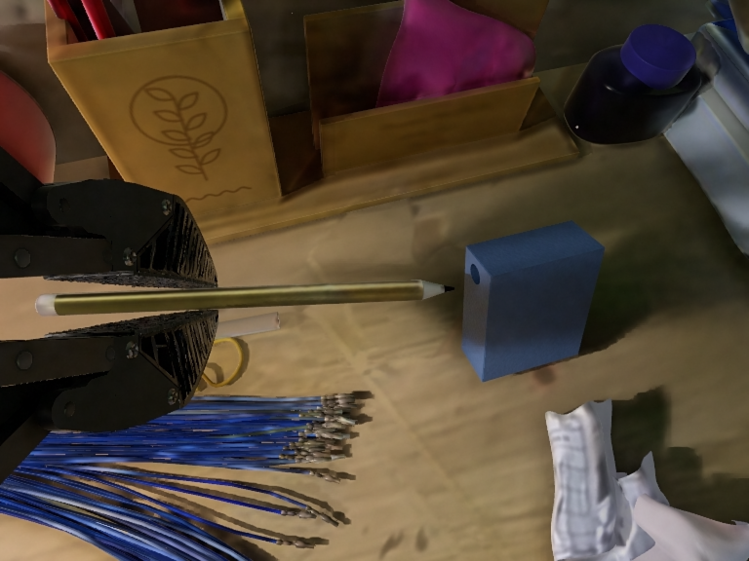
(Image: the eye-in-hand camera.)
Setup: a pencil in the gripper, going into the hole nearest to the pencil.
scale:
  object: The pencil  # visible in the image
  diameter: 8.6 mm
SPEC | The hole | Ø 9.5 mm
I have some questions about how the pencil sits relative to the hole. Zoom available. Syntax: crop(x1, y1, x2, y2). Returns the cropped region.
crop(380, 230, 520, 370)
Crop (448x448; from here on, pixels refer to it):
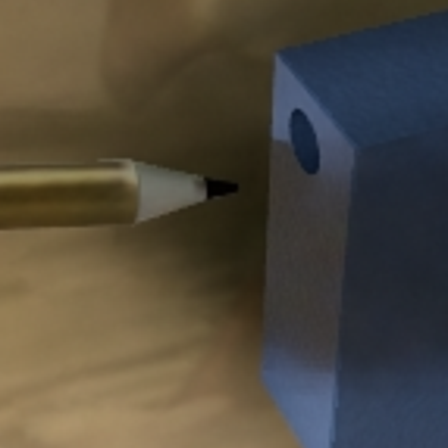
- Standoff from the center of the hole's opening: 12.0 mm

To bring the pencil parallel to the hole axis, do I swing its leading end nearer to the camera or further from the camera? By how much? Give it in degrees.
Further, 3°
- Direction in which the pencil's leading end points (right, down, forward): [0.99, -0.04, 0.11]
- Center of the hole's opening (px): (304, 142)
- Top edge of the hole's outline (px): (295, 108)
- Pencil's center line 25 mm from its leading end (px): (51, 195)
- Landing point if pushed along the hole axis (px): (323, 166)

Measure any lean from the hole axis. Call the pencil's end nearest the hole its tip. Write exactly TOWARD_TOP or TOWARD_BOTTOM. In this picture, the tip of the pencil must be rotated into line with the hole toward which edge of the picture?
TOWARD_TOP

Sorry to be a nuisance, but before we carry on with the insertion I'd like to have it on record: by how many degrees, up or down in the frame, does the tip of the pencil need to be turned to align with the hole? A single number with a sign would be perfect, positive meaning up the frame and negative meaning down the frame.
+12°
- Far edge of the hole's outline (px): (292, 145)

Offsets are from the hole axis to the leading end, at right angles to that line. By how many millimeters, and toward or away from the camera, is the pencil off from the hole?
4.4 mm toward the camera.

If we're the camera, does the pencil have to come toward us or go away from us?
away from us
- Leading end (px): (239, 187)
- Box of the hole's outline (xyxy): [289, 108, 319, 175]
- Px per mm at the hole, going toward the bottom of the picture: 7.3
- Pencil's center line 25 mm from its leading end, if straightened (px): (59, 233)
